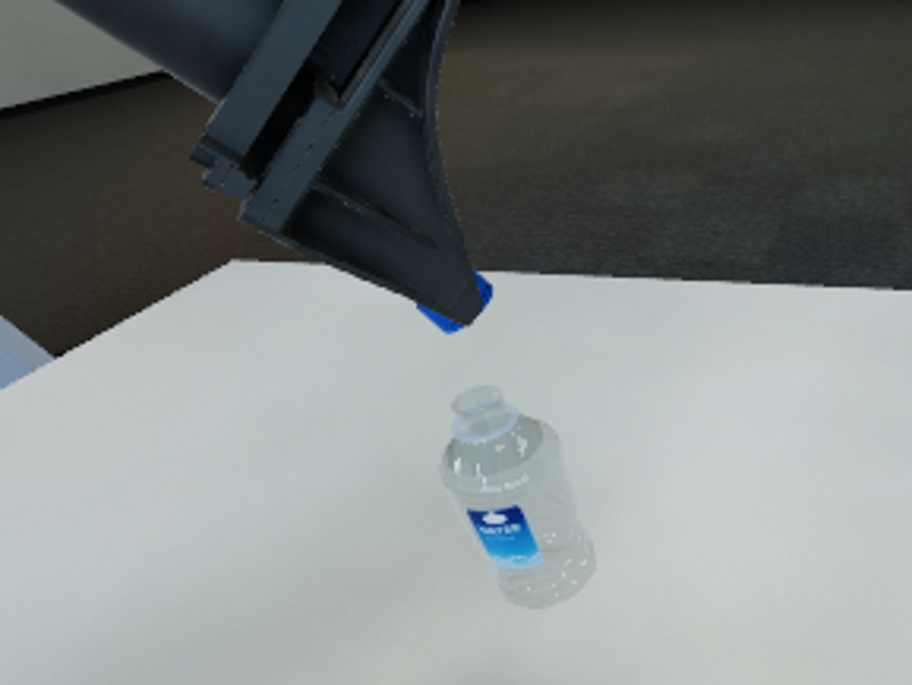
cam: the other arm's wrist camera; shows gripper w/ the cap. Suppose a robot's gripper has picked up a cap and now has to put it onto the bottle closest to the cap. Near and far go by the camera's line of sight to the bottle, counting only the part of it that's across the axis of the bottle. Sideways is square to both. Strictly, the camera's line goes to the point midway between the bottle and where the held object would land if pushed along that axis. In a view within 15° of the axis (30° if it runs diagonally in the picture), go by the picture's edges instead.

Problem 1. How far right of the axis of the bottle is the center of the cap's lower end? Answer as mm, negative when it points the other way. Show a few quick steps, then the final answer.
Bottom at (468, 308), bottle at (476, 399)
Gap along the axis ≈ 42.3 mm
Pushed straight on, it lands at (498, 386)
Its miss has a component of 25.1 px right
Scale that way ≈ 2.18 px/mm
Offset = 25.1 / 2.18 = 11.5 mm
Answer: +11.5

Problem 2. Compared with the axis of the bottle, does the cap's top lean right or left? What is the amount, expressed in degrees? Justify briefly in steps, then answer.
Bottom at (468, 308)
10 mm back along its center line: (450, 292)
If it were straight, that would be at (460, 288)
The difference has a component of 10.8 px left
At about 2.42 px/mm, that's 10.8 / 2.42 = 4.5 mm
Its top leans asin(4.5 / 10) = 27° that way, so its bottom points right
Answer: Left, 27 deg

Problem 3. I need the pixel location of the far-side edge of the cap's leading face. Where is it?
(463, 297)
